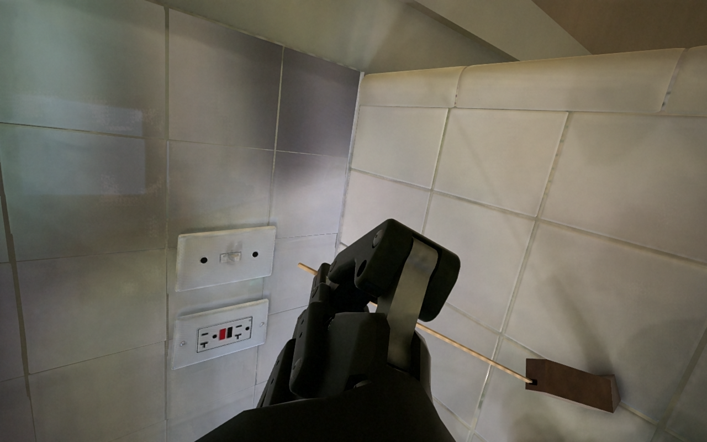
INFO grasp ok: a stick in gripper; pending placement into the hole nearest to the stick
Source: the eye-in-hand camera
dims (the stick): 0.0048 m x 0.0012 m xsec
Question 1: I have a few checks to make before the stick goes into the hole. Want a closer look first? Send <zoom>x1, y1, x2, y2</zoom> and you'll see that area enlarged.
<zoom>470, 330, 570, 430</zoom>
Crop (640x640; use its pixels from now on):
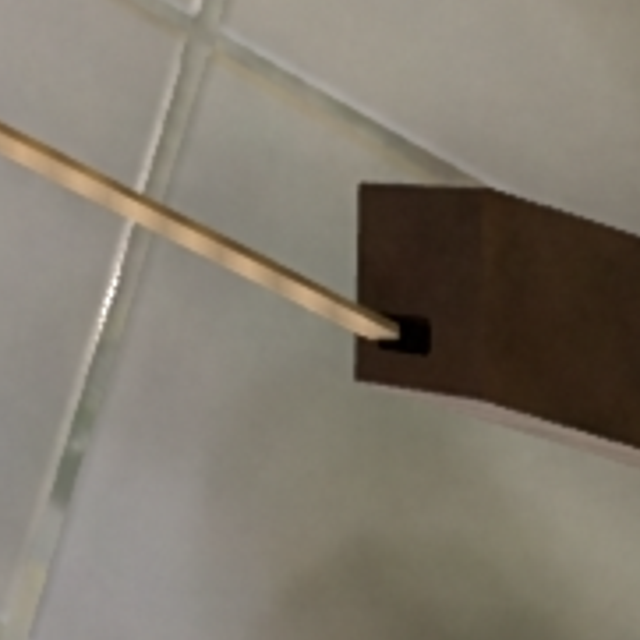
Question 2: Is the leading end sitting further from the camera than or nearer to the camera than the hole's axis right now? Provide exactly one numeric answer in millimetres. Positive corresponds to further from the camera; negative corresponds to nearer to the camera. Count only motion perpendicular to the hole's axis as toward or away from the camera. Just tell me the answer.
-0.1
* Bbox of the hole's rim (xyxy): [377, 311, 430, 356]
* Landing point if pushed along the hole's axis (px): (403, 338)
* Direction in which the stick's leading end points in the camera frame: [0.86, 0.48, 0.18]
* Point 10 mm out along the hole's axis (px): (324, 308)
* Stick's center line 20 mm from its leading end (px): (239, 259)
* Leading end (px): (383, 332)
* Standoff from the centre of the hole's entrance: 2.5 mm
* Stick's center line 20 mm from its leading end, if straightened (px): (223, 282)
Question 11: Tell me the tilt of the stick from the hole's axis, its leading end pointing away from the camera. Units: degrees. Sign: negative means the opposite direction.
5.0
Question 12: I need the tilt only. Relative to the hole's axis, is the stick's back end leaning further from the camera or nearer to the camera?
Nearer
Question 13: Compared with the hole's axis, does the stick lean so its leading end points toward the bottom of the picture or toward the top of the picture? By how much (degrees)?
Down, 7.8°
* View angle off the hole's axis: 48.0°
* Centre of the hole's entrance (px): (403, 333)
